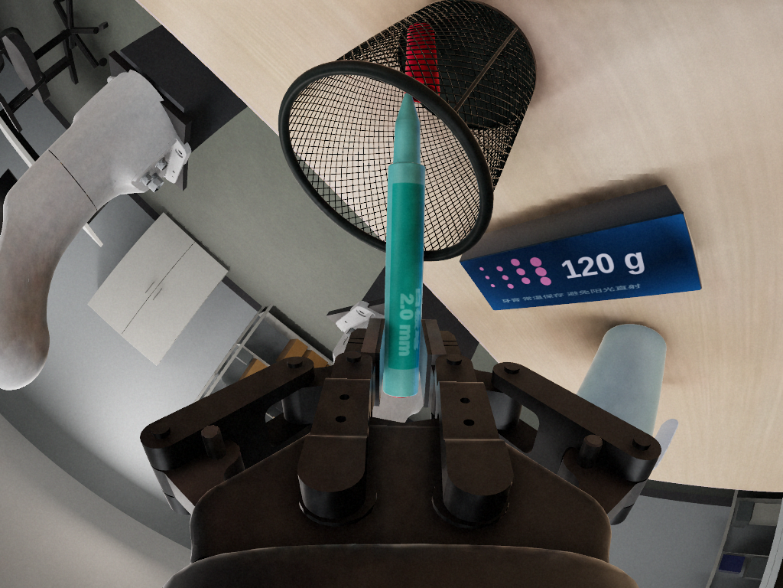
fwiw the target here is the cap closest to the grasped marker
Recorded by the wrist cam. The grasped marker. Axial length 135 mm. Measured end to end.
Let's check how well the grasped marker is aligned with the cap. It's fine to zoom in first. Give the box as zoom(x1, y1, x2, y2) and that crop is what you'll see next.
zoom(360, 60, 480, 180)
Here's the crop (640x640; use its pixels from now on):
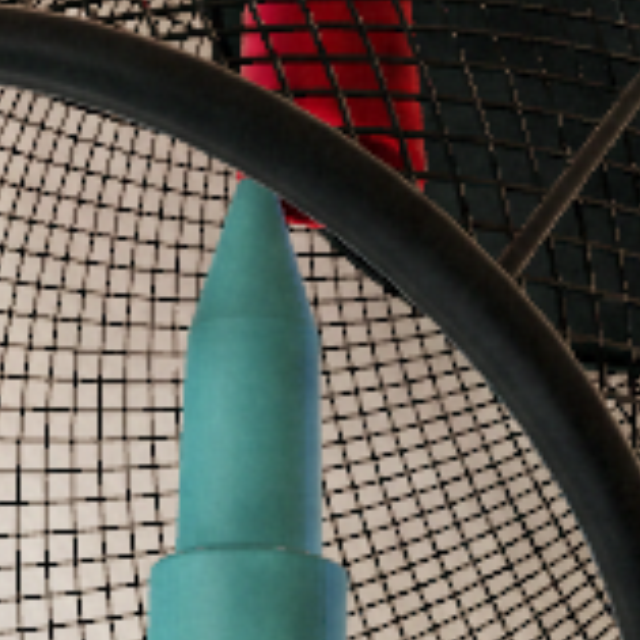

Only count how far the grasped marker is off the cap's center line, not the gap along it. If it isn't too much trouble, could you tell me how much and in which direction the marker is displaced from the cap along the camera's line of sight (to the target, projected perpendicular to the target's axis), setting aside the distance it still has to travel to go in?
4.8 mm toward the camera

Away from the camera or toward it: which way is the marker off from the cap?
toward

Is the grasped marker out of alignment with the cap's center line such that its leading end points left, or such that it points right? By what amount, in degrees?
Right, 1 degree

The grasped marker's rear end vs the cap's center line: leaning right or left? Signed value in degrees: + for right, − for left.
-1

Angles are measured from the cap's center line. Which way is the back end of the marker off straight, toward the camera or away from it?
Away from the camera, by 11°.

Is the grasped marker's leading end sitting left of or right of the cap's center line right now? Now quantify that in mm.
Left, 6.5 mm

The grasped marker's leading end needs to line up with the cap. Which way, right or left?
Right

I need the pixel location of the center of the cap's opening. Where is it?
(331, 180)

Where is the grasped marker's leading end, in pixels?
(255, 180)

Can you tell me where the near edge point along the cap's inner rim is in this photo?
(332, 134)

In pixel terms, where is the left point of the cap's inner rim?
(251, 180)

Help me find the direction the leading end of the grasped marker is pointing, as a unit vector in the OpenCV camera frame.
[0.02, -0.99, -0.11]

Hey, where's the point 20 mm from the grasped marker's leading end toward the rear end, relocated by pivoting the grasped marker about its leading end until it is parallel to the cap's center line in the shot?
(255, 376)

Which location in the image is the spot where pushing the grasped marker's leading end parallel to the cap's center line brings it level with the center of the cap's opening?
(255, 148)

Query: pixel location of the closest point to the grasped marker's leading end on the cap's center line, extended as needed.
(332, 212)
